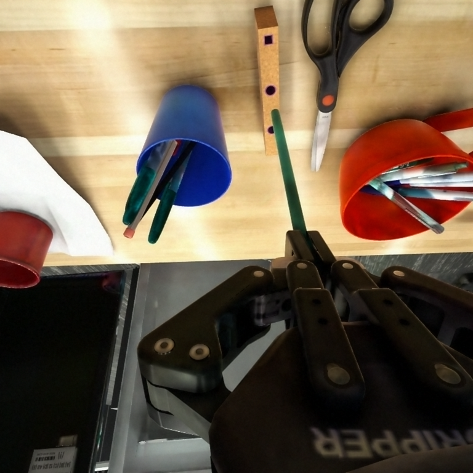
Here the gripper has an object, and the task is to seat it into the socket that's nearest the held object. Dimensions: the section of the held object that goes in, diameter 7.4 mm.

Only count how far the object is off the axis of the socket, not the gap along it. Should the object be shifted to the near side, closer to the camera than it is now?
Yes

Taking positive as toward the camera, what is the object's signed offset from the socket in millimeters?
-2.8 mm

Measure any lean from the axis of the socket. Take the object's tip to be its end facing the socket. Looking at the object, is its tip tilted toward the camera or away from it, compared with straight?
away

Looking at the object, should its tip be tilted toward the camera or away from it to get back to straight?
toward

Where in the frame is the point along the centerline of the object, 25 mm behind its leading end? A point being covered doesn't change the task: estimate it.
(278, 129)

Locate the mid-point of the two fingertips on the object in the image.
(300, 245)

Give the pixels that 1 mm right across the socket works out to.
1.2

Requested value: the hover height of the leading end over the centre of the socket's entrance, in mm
27.6 mm

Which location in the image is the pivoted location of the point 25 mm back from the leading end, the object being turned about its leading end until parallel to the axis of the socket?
(278, 131)

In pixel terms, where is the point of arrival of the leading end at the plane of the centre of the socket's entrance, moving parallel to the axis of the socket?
(271, 93)

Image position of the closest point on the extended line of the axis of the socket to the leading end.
(274, 109)
